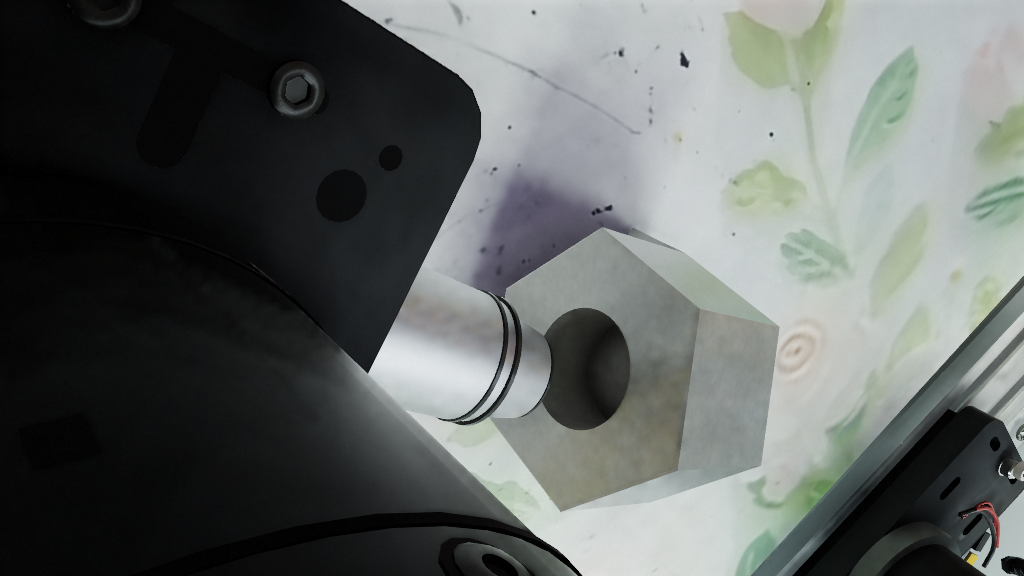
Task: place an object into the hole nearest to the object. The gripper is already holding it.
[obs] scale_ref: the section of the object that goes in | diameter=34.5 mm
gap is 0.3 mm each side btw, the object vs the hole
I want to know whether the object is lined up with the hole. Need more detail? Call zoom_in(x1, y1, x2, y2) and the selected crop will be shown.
zoom_in(370, 190, 700, 520)
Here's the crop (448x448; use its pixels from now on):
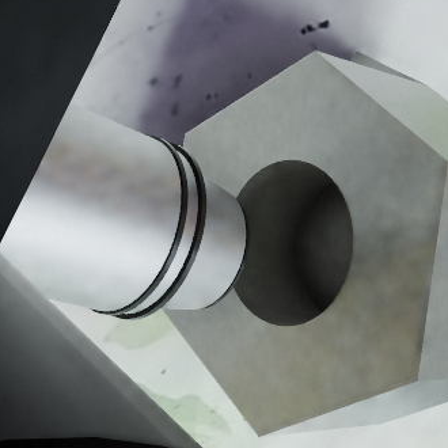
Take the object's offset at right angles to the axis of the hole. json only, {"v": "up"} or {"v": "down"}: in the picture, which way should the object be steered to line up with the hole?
{"v": "up"}
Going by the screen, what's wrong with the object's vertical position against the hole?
It's low
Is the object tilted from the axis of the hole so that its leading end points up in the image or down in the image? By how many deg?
down, 10°
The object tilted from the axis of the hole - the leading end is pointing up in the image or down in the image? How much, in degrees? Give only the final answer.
down, 10°
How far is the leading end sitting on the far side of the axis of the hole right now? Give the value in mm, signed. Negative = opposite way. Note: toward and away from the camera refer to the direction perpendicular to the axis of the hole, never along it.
3
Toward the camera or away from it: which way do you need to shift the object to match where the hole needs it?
Toward
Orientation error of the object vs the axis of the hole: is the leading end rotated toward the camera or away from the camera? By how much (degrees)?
toward, 6°
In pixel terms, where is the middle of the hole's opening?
[285, 242]
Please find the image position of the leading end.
[208, 250]
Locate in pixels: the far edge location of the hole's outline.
[225, 237]
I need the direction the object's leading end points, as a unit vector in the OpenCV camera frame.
[0.75, 0.31, 0.59]
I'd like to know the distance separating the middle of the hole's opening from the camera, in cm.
21.9 cm
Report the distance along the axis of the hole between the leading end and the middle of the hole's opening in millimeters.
21 mm
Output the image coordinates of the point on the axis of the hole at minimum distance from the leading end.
[219, 235]
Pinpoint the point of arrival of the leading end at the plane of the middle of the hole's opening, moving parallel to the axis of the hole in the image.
[275, 255]
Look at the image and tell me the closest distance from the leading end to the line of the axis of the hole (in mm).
4 mm
